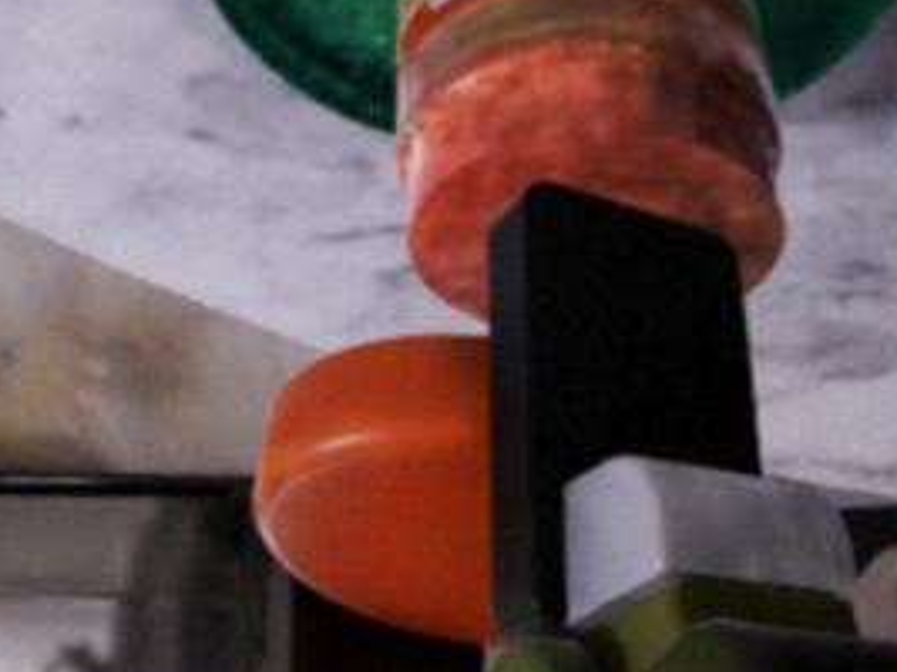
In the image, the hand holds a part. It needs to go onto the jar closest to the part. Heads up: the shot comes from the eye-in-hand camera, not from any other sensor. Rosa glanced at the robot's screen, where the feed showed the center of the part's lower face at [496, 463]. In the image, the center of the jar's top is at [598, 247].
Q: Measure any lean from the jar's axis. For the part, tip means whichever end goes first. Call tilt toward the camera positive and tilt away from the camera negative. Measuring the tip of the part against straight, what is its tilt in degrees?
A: -5°
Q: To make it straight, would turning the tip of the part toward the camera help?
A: Yes
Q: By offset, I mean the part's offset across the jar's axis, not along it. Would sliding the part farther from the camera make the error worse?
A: No
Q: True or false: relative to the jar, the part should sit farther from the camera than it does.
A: True
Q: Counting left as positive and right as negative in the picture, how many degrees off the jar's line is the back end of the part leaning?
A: 7°
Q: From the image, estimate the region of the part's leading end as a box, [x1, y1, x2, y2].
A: [269, 331, 725, 563]
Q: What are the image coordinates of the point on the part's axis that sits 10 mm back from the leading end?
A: [482, 559]
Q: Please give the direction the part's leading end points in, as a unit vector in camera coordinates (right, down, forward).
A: [0.10, -0.82, 0.56]
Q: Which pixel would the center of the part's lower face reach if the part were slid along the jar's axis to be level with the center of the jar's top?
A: [493, 233]
